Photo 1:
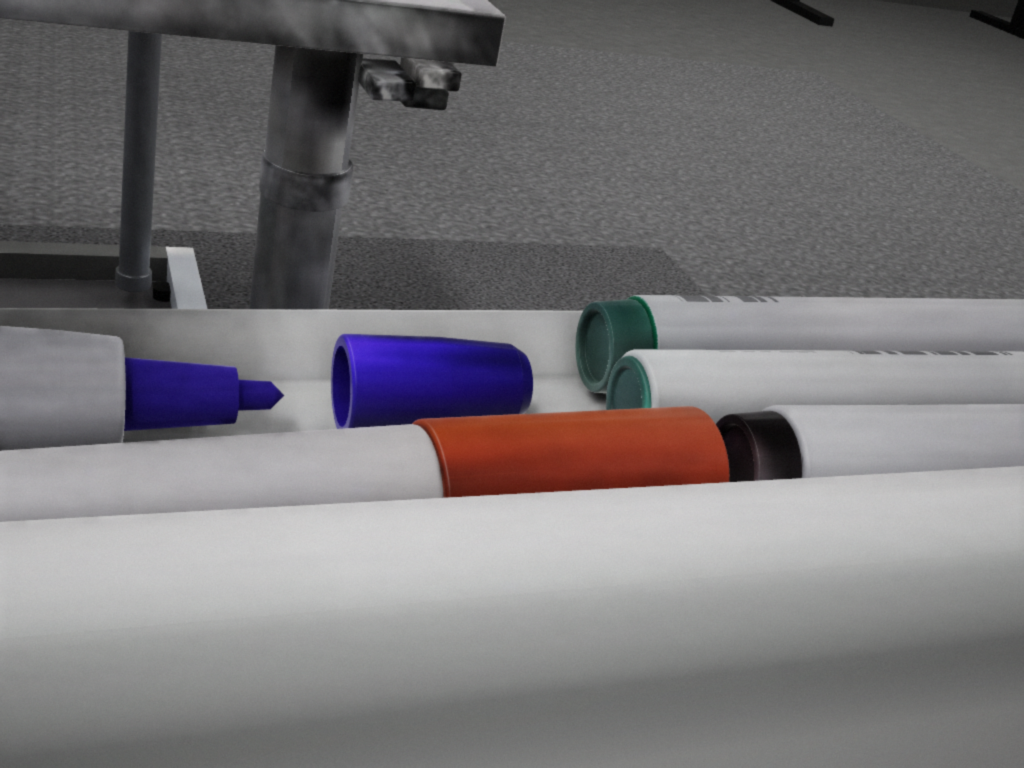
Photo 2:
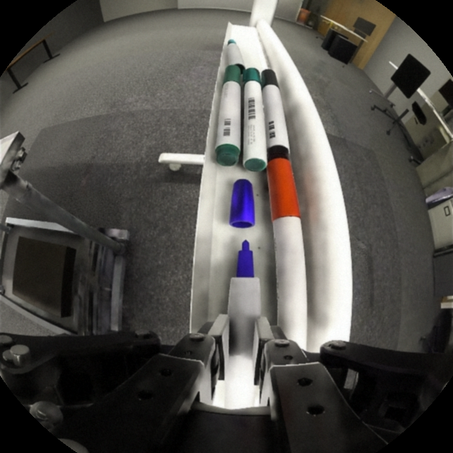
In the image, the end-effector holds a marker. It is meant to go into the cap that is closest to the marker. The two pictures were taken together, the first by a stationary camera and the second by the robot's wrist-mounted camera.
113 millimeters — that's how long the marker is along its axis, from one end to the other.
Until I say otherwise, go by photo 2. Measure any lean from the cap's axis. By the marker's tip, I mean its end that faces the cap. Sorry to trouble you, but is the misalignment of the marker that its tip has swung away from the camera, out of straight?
Yes

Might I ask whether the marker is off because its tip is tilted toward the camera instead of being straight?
No

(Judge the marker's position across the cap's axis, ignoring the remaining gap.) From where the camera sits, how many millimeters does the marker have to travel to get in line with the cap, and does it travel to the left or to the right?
2.3 mm, to the left

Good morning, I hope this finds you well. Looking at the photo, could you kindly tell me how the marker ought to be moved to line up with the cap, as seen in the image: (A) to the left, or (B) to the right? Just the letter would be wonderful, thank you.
A

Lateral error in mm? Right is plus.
2.3 mm
